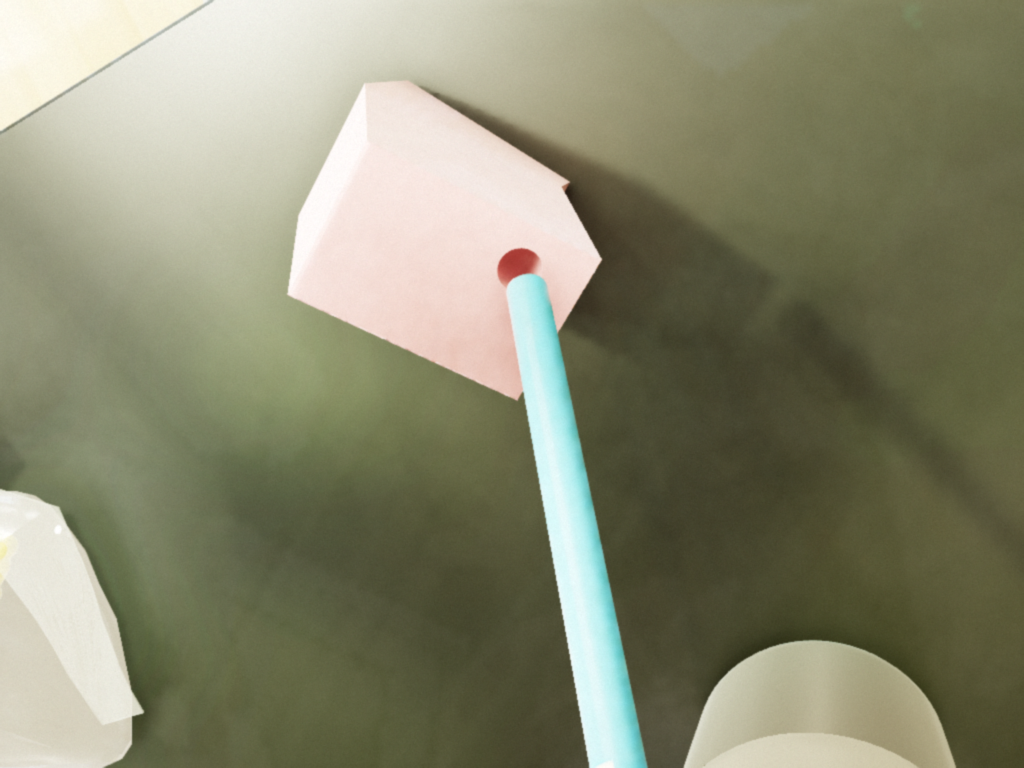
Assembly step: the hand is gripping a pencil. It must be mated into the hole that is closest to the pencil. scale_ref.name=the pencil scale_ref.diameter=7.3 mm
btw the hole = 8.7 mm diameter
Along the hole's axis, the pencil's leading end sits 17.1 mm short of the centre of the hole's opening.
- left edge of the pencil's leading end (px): (506, 291)
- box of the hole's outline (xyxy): [497, 248, 542, 291]
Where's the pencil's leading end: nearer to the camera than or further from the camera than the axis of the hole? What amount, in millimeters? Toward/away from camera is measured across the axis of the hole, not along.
nearer, 3 mm
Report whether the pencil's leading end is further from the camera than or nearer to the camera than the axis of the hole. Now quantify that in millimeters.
nearer, 3 mm
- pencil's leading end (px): (526, 285)
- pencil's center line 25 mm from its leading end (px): (547, 395)
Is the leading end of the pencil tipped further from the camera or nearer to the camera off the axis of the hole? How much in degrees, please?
nearer, 24°
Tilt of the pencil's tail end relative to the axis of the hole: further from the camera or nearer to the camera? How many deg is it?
further, 24°
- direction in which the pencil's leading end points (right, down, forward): [-0.13, -0.76, 0.64]
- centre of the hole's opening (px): (520, 270)
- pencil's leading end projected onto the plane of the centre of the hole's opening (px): (514, 254)
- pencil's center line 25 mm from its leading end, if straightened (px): (546, 341)
